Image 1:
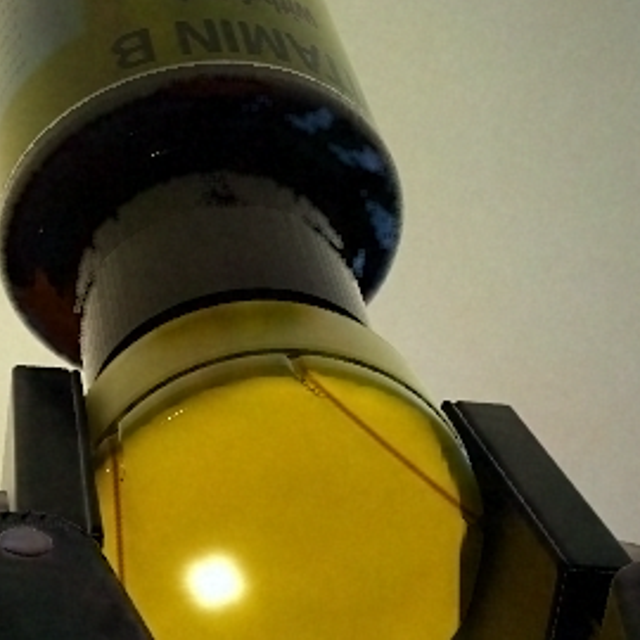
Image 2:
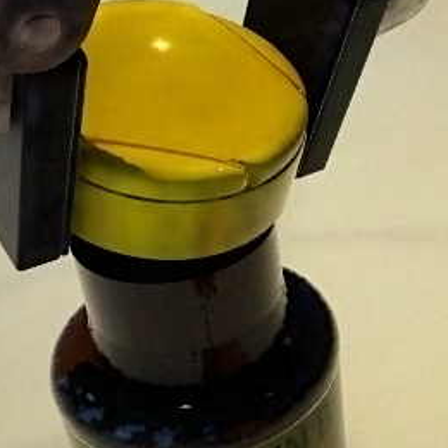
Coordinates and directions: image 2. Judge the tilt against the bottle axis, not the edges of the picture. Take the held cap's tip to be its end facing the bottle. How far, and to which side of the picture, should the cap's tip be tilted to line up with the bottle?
11° to the right

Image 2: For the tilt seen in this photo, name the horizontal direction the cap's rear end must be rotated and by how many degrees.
Left, 11°

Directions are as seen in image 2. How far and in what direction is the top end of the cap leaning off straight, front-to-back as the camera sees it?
15° toward the camera

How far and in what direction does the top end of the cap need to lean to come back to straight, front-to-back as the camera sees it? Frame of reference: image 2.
15° away from the camera

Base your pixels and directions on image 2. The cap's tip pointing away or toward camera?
away
